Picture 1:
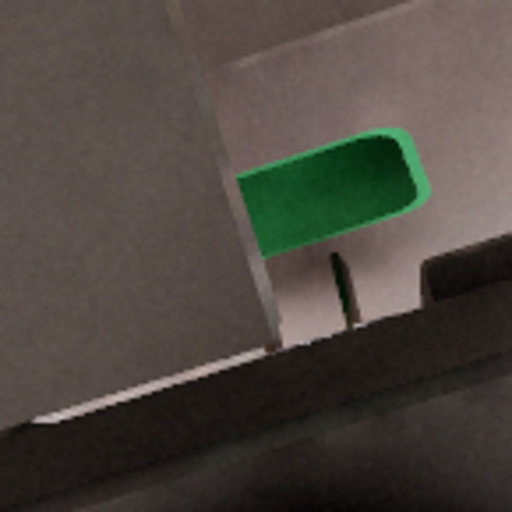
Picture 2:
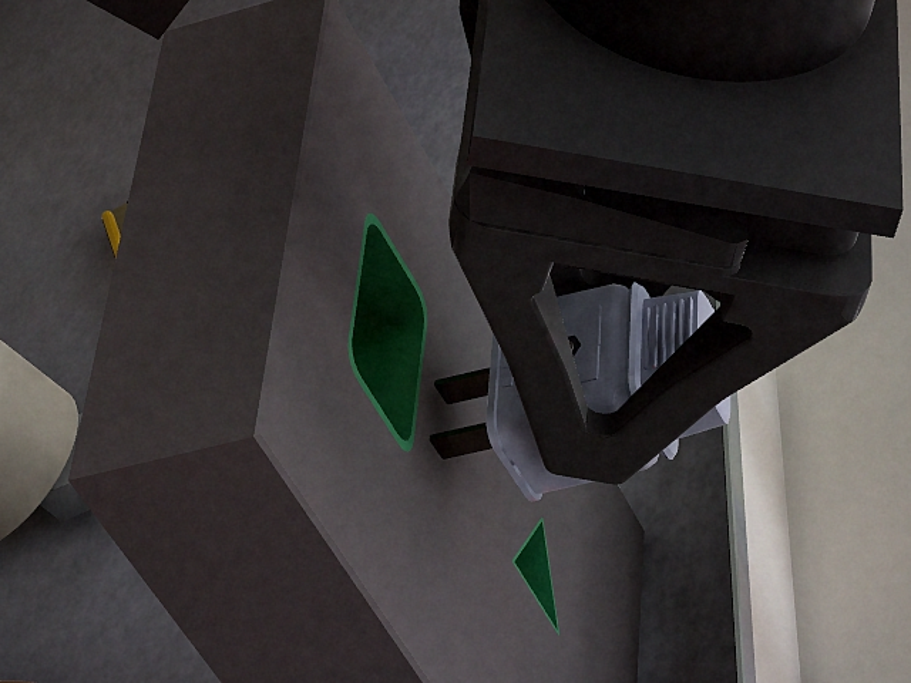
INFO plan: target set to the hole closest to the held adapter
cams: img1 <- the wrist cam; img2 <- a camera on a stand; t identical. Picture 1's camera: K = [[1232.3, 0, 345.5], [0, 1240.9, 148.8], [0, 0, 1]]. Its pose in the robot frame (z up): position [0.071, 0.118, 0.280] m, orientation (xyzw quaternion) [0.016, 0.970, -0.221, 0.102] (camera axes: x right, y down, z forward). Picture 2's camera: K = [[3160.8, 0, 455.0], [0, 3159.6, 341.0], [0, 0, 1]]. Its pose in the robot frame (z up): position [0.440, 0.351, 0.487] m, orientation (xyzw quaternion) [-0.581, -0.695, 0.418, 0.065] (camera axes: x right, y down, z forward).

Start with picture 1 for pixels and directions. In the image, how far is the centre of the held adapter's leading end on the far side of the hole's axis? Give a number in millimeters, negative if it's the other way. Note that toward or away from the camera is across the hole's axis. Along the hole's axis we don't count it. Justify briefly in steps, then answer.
Picture 1: leading end at (299, 272), hole at (285, 208)
Picture 2: leading end at (437, 419), hole at (389, 331)
Let g be the gap along the axis, d the offset away from picture 1's camera, and s the offset to the right in picture 1
s ≈ -0.4 mm
In picture 1 it looks 10.0 mm out along the axis: 0.9 g + 0.44 d = 10.0
In picture 2 it looks 18.0 mm across the axis (down is positive): 0.83 d - 0.56 s = 18.0
Solving: g = 0.6 mm, d = 21.4 mm
Final answer: 21.4
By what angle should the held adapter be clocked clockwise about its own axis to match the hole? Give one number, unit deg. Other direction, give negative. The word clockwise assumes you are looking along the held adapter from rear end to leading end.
3
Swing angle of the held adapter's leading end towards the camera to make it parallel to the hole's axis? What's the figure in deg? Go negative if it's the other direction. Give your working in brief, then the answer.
If it were straight, the held adapter would be seen about 67° from end-on
It's seen about 67° from end-on
Its rear end leans 67 - 67 = 0°
Final answer: 0
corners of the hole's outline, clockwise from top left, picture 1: (131, 213), (393, 127), (423, 203), (193, 278)
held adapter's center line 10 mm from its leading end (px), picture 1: (313, 331)
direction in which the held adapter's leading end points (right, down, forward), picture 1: [-0.23, -0.85, 0.47]
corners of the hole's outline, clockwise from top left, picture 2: (369, 213), (426, 306), (409, 451), (349, 358)
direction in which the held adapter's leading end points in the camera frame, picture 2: [-0.91, 0.22, 0.35]
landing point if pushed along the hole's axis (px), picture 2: (434, 420)
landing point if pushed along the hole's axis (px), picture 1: (298, 267)
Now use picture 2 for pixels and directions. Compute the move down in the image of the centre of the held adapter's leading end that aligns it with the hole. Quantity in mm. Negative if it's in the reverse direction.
-17.8
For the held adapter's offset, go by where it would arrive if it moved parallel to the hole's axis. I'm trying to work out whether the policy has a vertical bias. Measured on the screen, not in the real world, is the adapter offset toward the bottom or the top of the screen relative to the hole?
Bottom
